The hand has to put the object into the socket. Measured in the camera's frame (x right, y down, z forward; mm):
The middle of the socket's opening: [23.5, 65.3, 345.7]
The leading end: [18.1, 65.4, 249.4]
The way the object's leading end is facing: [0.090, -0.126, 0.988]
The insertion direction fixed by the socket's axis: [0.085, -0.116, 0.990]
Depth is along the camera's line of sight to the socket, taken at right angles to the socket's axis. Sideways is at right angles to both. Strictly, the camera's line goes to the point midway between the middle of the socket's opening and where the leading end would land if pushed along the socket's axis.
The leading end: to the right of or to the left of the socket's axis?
Right

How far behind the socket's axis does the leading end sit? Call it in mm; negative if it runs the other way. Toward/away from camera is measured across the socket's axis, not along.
-11.2

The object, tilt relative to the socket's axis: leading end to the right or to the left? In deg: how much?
0°

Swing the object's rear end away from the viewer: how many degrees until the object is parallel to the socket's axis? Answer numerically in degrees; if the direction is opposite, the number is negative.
-1
